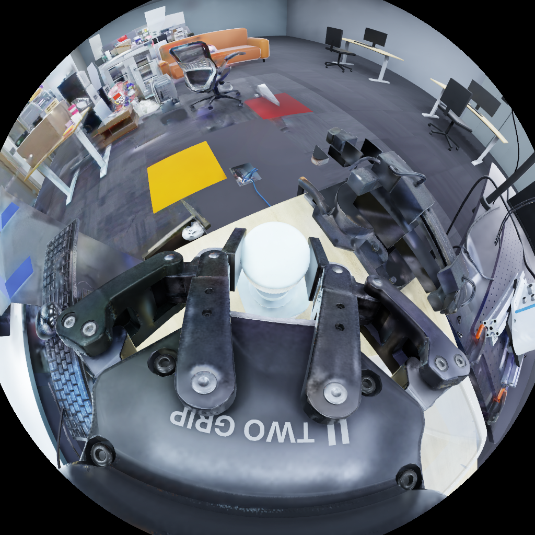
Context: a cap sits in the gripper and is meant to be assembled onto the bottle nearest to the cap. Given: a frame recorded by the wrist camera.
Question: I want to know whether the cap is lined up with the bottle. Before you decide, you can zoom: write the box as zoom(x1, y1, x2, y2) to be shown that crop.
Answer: zoom(210, 220, 330, 340)
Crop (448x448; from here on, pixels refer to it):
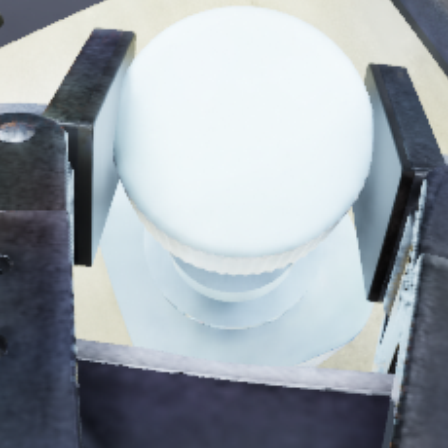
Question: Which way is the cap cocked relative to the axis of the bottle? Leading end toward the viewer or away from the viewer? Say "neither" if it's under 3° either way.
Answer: Away
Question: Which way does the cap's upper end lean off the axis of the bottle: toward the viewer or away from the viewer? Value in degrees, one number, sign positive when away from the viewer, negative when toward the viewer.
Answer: -6
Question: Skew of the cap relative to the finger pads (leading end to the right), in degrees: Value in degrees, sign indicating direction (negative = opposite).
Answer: 2
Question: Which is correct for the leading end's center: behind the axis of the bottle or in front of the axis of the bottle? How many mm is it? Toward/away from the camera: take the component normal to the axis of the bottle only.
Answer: Behind, 5.8 mm
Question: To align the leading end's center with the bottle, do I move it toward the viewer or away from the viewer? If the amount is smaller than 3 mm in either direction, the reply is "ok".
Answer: Toward
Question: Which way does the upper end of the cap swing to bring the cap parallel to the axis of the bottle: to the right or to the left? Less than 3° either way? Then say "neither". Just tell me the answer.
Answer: neither
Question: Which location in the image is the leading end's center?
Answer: (239,159)
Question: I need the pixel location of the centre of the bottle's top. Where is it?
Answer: (234,222)
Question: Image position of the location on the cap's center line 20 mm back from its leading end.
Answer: (243,124)
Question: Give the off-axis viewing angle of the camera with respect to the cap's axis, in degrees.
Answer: 15°
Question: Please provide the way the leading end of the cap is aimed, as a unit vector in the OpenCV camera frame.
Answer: [0.00, 0.23, 0.97]
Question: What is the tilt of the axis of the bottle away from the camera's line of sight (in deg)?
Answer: 16°
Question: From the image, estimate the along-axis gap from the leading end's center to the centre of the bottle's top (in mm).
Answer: 20.3 mm
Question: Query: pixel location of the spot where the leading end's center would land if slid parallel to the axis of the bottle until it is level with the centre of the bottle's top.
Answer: (238,194)
